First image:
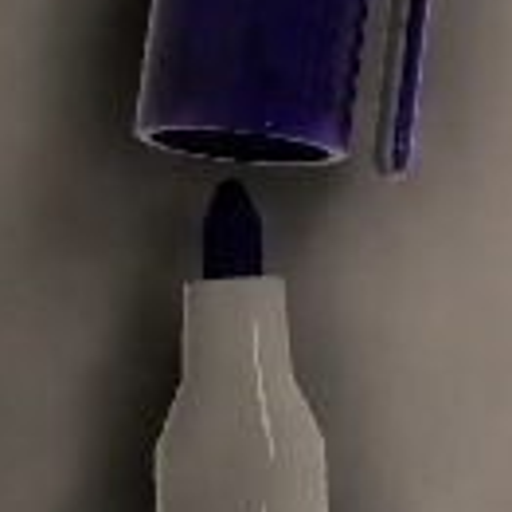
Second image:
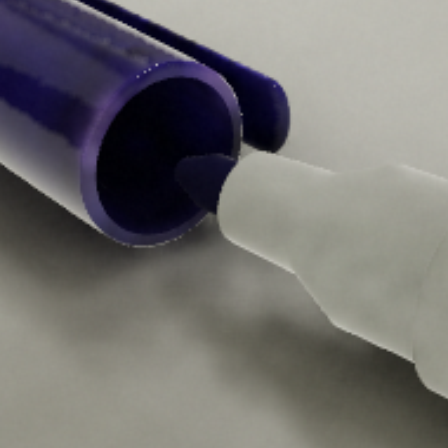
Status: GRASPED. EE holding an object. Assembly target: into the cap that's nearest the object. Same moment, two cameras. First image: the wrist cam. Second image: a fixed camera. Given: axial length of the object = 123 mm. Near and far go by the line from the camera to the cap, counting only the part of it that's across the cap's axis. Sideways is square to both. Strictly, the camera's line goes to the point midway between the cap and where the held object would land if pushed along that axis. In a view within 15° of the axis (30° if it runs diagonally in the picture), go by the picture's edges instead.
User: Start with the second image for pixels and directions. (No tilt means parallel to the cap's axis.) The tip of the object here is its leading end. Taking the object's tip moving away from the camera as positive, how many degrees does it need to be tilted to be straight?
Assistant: 8°

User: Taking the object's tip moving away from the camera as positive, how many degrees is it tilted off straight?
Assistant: -8°

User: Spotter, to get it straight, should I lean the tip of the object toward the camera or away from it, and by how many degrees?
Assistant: Away from the camera, 8°

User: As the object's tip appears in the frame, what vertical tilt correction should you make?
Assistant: Tip tilted up

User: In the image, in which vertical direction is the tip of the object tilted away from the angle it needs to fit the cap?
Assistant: Down
